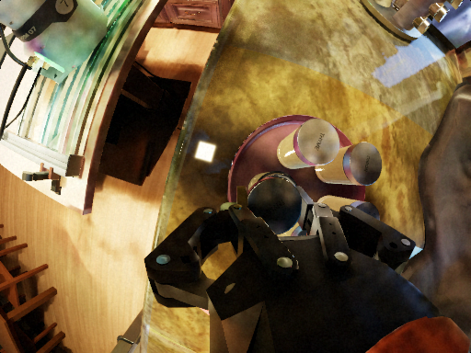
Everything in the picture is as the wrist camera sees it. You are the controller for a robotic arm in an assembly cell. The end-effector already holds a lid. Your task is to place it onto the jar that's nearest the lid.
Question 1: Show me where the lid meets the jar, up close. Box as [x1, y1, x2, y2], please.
[230, 160, 330, 260]
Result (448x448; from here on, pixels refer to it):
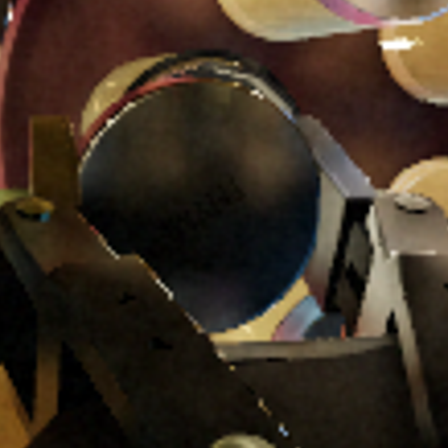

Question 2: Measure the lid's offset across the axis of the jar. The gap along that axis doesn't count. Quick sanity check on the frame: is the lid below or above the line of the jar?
Below

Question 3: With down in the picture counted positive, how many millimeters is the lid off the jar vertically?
5.9 mm

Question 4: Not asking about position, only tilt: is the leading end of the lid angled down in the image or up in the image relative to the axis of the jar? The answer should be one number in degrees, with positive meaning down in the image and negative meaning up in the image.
-1
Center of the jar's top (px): (218, 159)
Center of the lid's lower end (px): (185, 200)
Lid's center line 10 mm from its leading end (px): (196, 208)
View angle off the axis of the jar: 13°

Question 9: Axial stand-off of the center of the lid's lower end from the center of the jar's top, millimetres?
Can't tell exactly when looking along the axis: probably 6 to 25 mm. A look from the side would help.
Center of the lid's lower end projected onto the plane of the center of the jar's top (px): (171, 189)
